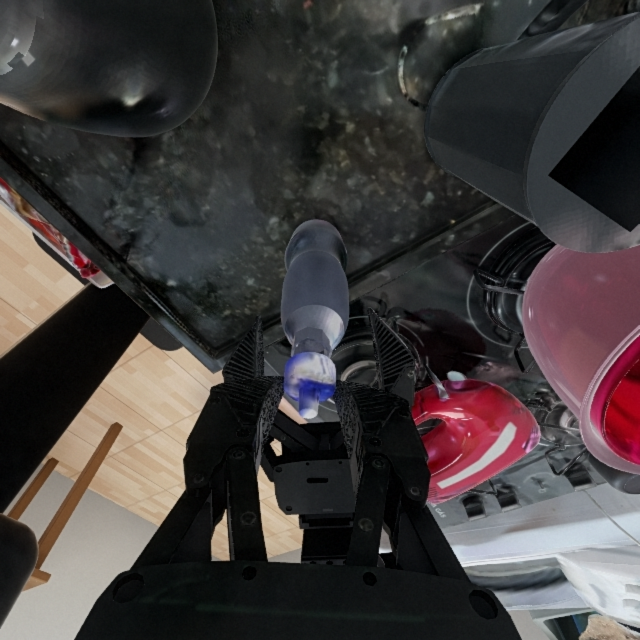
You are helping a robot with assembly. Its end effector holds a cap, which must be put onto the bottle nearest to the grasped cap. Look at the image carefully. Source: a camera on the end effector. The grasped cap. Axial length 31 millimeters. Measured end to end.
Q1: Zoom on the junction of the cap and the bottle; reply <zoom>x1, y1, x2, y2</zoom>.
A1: <zoom>230, 300, 370, 440</zoom>
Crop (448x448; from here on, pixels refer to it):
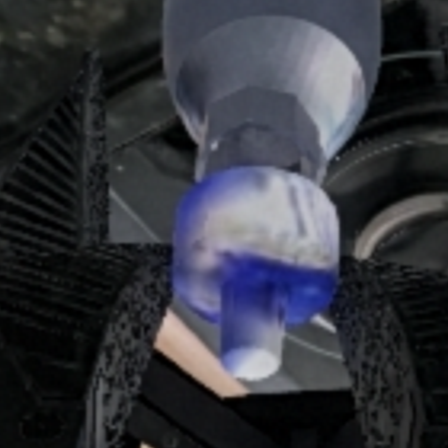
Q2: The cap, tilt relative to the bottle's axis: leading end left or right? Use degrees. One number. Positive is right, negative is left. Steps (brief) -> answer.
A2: Leading end at (257, 219)
30 mm back along its center line: (250, 359)
If it were straight, that would be at (252, 343)
The difference has a component of 2.0 px left
At about 6.08 px/mm, that's 2.0 / 6.08 = 0.3 mm
Its back end leans asin(0.3 / 30) = 1° that way, so its leading end points right
So: +1
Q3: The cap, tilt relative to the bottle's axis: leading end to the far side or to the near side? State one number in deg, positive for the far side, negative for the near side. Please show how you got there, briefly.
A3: If it were straight, the cap would be seen about 42° from end-on
It's seen about 50° from end-on
Its back end leans 50 - 42 = 8° to the far side, so its leading end points to the near side
So: -8
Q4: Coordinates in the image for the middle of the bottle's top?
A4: (257, 172)
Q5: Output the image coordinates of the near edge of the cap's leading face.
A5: (259, 164)
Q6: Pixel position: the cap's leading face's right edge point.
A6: (337, 222)
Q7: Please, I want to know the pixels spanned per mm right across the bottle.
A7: 5.1
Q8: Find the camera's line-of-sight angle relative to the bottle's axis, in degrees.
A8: 40
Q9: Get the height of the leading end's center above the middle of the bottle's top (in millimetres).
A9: 13.2
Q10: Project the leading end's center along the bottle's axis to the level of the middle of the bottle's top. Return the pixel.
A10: (258, 174)
